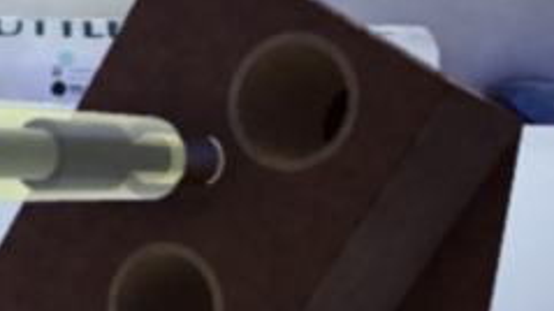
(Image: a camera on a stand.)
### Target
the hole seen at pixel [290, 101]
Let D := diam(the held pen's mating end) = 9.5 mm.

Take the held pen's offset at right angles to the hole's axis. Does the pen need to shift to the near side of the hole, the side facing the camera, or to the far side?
near
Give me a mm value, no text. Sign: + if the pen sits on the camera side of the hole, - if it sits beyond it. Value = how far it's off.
-8.8
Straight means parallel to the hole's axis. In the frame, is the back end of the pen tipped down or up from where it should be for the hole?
down
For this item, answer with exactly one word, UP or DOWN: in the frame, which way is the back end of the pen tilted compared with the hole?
DOWN
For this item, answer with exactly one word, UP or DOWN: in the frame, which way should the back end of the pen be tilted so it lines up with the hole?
UP
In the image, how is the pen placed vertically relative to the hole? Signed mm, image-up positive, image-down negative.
-9.5 mm
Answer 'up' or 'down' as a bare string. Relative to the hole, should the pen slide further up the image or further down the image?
up
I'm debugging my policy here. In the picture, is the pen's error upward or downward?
Downward
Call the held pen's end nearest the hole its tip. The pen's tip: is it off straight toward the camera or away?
Toward, by 5°.
